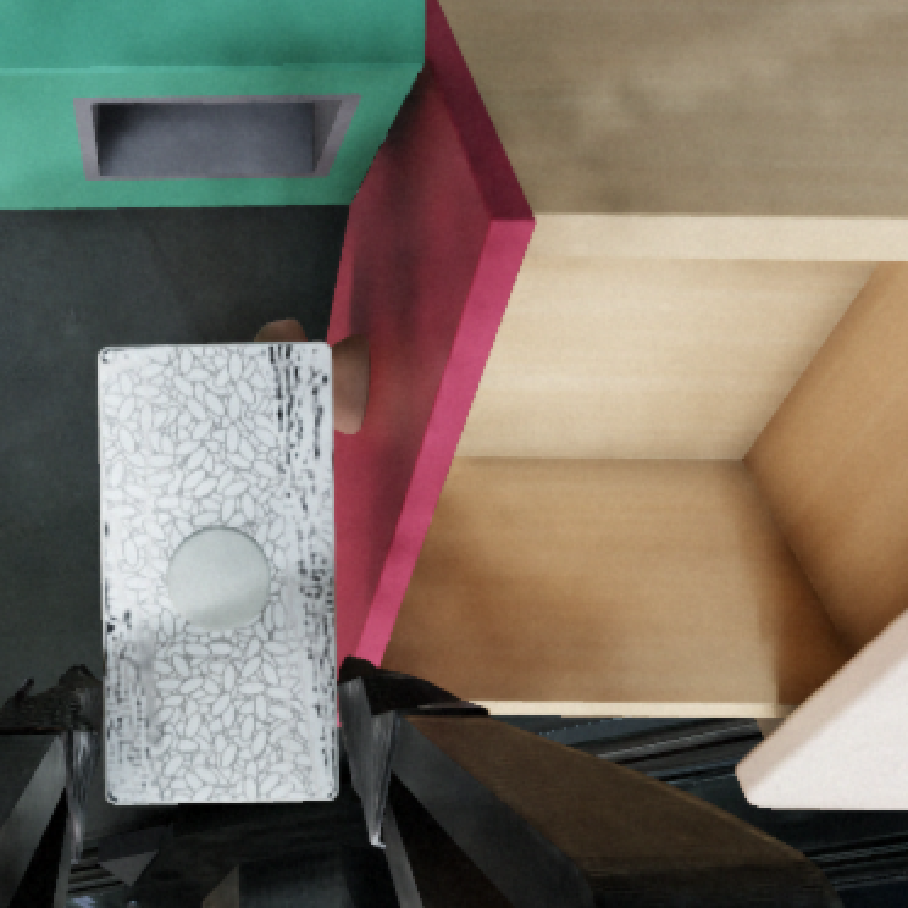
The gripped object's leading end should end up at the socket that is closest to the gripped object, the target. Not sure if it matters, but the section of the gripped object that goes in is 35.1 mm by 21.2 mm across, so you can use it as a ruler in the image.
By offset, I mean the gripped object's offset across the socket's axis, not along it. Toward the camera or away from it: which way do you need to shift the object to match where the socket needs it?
Toward
